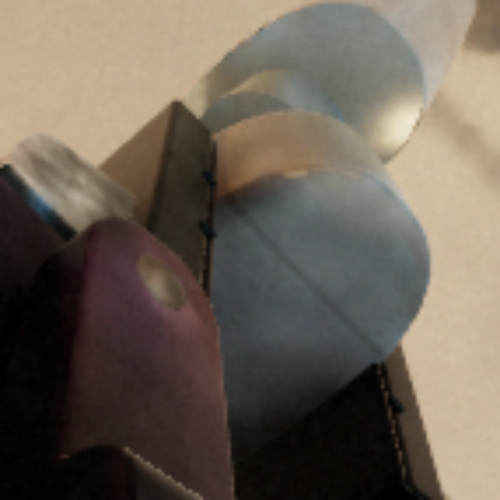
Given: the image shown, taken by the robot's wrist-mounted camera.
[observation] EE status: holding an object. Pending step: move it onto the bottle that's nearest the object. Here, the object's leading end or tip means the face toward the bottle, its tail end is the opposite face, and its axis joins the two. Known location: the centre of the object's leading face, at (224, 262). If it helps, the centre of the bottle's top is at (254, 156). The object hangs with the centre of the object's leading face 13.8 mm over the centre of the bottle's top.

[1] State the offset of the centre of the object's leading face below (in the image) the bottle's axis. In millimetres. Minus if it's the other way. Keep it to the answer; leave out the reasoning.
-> 9.1
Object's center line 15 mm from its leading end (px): (228, 321)
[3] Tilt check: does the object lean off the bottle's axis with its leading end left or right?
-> Left
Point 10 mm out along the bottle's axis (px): (227, 182)
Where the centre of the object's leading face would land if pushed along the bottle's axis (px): (260, 219)
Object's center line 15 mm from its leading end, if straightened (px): (174, 319)
